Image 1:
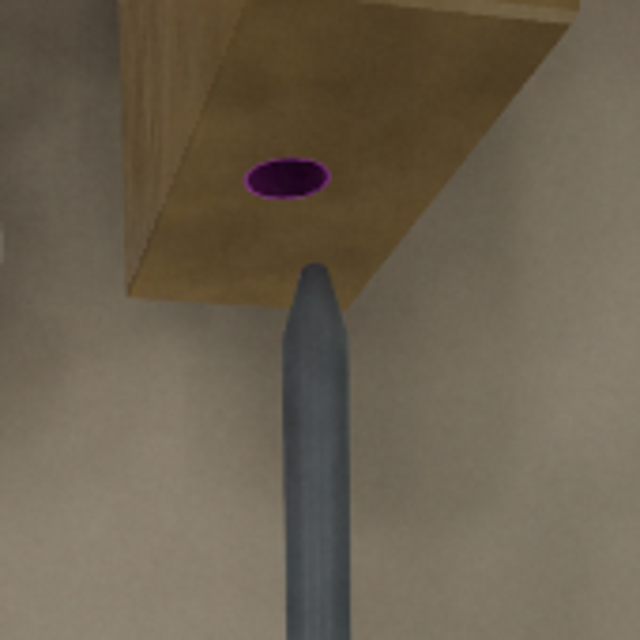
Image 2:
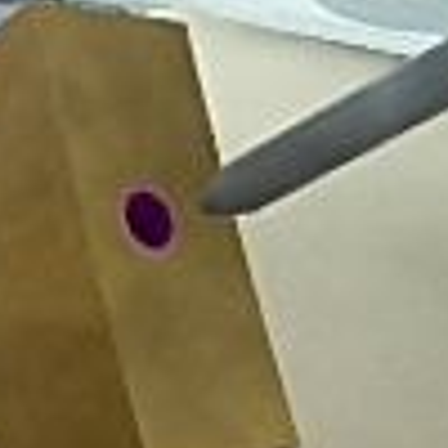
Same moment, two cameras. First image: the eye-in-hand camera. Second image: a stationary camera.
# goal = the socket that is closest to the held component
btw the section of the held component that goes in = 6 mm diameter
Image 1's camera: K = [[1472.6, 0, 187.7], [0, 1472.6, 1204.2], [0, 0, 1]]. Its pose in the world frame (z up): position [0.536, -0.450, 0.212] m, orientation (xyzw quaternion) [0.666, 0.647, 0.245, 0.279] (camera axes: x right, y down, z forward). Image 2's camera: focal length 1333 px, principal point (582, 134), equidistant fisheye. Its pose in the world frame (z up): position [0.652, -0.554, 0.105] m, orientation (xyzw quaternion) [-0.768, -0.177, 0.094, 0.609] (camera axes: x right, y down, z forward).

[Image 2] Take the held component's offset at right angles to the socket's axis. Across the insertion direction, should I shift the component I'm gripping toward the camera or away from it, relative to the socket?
I should shift it toward the camera.
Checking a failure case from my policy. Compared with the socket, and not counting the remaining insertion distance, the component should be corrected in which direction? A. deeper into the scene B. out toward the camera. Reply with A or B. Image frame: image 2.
B
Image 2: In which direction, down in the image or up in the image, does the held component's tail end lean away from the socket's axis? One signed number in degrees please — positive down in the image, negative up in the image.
-0.9
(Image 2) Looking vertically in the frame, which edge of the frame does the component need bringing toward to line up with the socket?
The top edge
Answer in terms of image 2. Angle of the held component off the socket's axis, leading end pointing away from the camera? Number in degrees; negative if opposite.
-0.7
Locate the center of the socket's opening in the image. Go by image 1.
(287, 179)
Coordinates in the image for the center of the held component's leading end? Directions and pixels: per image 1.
(314, 266)
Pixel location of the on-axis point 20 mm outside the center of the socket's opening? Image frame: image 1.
(288, 431)
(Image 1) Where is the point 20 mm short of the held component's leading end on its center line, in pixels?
(317, 510)
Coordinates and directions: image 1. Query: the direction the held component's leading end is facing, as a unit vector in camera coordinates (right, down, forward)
[-0.03, -0.98, -0.18]
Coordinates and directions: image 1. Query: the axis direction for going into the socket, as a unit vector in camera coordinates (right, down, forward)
[-0.02, -0.98, -0.20]
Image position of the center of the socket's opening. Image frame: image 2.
(149, 219)
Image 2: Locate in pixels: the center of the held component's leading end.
(205, 207)
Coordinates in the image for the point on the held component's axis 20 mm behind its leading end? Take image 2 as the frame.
(339, 133)
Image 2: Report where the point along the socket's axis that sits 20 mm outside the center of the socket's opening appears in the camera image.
(274, 151)
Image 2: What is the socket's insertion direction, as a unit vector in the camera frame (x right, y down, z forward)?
[-0.82, 0.38, 0.43]
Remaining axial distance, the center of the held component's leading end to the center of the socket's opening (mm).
6 mm
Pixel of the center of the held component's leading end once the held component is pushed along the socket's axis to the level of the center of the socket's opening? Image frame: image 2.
(168, 227)
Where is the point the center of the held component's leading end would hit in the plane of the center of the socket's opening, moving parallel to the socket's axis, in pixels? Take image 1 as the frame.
(314, 186)
